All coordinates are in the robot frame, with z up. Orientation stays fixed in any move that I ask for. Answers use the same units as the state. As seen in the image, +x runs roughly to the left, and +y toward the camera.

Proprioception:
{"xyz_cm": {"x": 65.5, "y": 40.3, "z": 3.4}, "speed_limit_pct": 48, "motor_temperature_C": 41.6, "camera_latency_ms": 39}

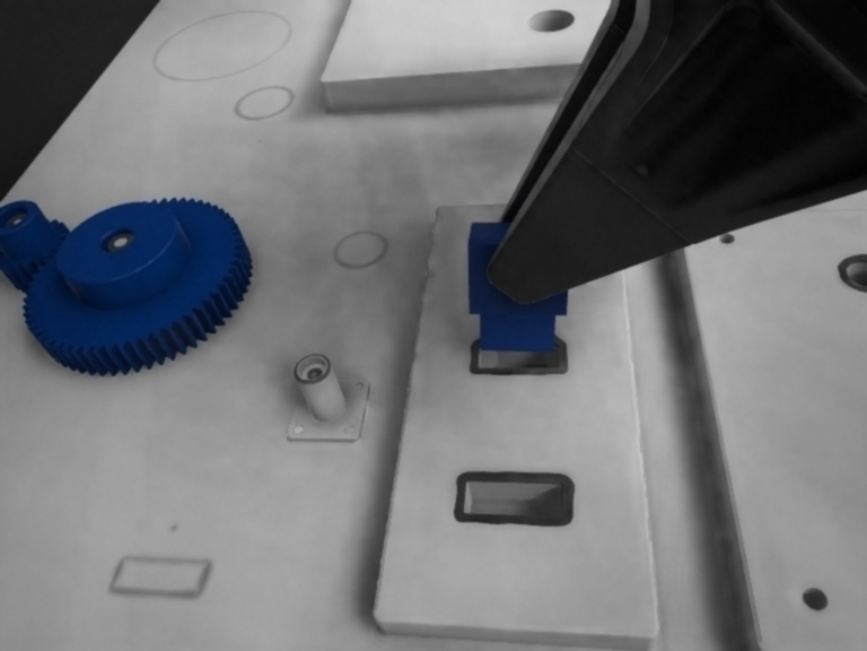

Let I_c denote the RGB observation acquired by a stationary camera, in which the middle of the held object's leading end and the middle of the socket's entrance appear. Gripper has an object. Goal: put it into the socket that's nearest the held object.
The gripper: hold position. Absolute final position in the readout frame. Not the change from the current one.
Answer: {"x": 65.5, "y": 40.3, "z": 3.4}
